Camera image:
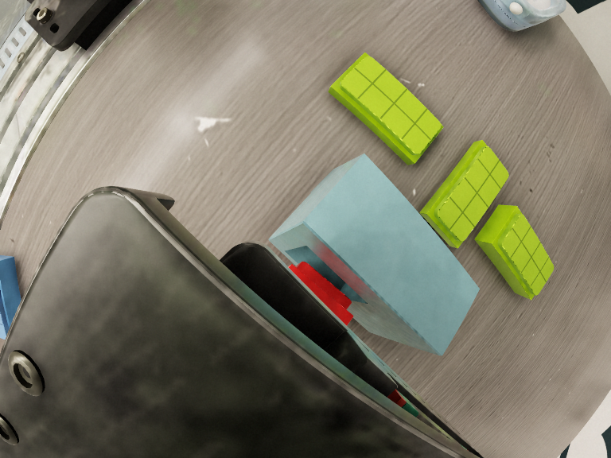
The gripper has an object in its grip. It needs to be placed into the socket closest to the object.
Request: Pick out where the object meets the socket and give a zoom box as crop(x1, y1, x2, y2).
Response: crop(240, 180, 410, 350)
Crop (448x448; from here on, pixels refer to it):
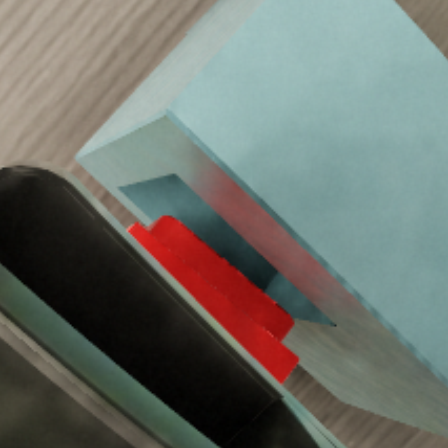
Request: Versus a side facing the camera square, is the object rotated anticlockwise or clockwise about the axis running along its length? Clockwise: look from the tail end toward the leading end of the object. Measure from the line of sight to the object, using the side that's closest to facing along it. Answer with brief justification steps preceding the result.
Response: Across its leading end, its midline runs from (152, 222) to (273, 324)
Square to the camera, that would run from (150, 224) to (276, 323)
So it's rolled about 9° clockwise
Answer: clockwise
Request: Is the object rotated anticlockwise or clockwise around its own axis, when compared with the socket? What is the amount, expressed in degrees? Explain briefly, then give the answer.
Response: Across its leading end, its midline runs from (152, 222) to (273, 324)
Matched to the socket, that would run from (155, 220) to (268, 324)
So it's rolled about 9° anticlockwise
Answer: 9 deg anticlockwise
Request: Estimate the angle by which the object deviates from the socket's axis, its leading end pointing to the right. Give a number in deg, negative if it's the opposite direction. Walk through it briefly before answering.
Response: Leading end at (213, 274)
10 mm back along its center line: (175, 320)
If it were straight, that would be at (175, 320)
The difference has a component of 0.7 px to the right
At about 6.15 px/mm, that's 0.7 / 6.15 = 0.1 mm
Its tail end leans asin(0.1 / 10) = 1° that way, so its leading end points to the left
Answer: -1
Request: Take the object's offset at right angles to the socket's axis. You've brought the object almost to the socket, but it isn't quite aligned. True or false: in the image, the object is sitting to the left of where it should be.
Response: False
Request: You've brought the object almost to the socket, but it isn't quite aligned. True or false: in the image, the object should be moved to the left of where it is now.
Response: True
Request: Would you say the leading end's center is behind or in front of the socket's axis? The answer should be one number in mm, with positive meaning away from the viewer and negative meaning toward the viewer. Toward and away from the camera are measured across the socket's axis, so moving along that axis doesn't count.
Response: 2.1
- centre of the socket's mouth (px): (217, 252)
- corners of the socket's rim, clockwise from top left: (116, 187), (175, 173), (338, 327), (248, 309)
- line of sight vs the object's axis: 77 deg
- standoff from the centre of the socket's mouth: 2.9 mm
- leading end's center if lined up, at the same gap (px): (206, 265)
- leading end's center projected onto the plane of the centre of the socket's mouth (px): (224, 261)
